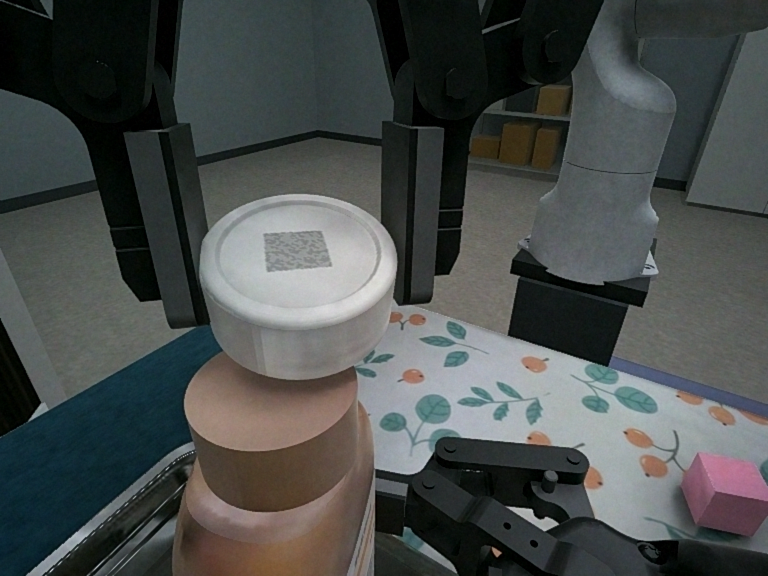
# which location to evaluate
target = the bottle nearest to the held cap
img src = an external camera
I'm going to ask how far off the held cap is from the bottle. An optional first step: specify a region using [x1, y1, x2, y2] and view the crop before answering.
[100, 156, 520, 576]
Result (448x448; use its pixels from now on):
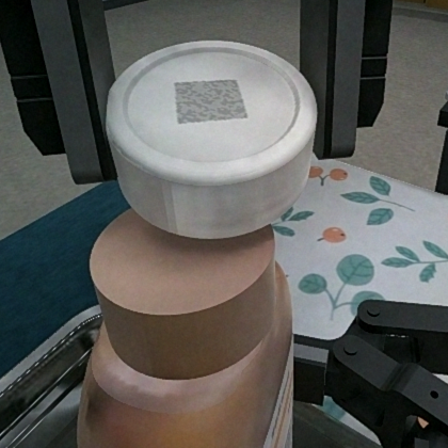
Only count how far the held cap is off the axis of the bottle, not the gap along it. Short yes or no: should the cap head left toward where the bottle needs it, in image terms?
Yes
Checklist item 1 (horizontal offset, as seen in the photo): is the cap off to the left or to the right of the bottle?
Right
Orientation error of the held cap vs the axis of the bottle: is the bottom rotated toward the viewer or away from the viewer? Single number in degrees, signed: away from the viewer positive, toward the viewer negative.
17
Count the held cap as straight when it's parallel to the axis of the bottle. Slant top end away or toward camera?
away
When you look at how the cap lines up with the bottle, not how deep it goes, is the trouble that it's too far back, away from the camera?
Yes
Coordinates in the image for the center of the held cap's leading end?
[216, 159]
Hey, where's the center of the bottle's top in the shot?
[185, 242]
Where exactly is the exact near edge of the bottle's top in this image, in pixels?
[188, 313]
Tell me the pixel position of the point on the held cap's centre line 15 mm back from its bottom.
[214, 108]
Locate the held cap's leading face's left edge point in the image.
[117, 169]
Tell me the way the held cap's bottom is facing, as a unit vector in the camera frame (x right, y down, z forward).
[-0.10, 0.69, 0.71]
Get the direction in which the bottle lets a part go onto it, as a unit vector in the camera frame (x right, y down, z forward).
[-0.02, 0.87, 0.49]
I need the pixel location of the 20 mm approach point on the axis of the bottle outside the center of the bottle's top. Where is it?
[173, 159]
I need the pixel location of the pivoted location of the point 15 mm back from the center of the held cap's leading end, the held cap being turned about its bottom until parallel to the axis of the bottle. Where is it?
[211, 97]
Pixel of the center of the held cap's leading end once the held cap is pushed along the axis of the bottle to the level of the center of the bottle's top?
[220, 200]
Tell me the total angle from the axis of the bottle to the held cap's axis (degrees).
17°
